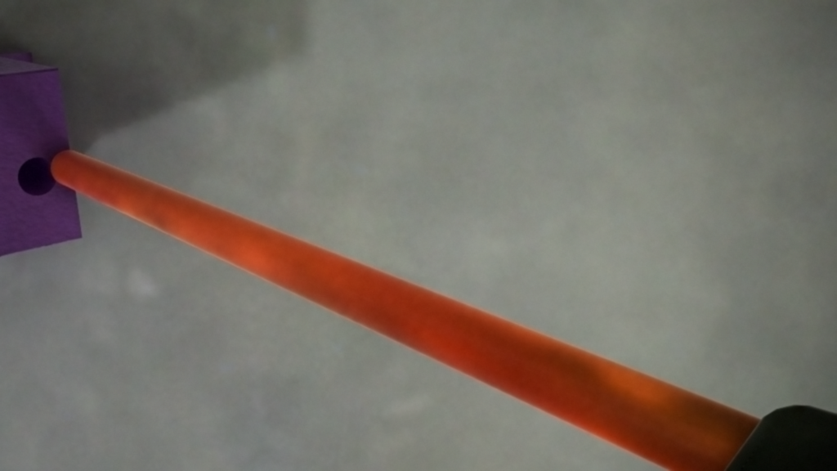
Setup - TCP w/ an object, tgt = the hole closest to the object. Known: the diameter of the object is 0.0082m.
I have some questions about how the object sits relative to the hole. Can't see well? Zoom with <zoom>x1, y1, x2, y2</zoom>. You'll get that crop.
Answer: <zoom>0, 120, 130, 250</zoom>
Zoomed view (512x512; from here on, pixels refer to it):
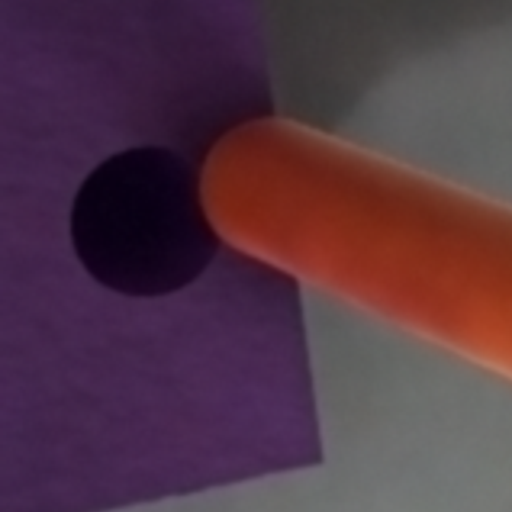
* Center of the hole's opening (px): (148, 222)
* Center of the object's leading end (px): (267, 185)
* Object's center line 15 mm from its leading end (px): (363, 227)
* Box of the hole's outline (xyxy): [70, 146, 224, 297]
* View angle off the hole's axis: 22 degrees
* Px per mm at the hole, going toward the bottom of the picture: 17.0
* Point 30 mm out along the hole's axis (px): (355, 309)
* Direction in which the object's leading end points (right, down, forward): [-0.63, -0.21, 0.75]
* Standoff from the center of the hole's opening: 3.2 mm
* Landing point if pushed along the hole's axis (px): (246, 177)

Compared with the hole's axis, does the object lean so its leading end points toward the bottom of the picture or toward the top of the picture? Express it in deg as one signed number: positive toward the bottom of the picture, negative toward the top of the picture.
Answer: -1

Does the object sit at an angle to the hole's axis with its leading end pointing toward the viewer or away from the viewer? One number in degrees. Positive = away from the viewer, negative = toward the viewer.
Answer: 1

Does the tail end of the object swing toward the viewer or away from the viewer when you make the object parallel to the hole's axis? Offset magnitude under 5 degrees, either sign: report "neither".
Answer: neither

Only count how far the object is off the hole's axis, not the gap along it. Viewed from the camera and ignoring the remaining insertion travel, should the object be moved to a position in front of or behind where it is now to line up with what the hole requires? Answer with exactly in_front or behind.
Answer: in_front

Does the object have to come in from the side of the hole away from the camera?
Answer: Yes
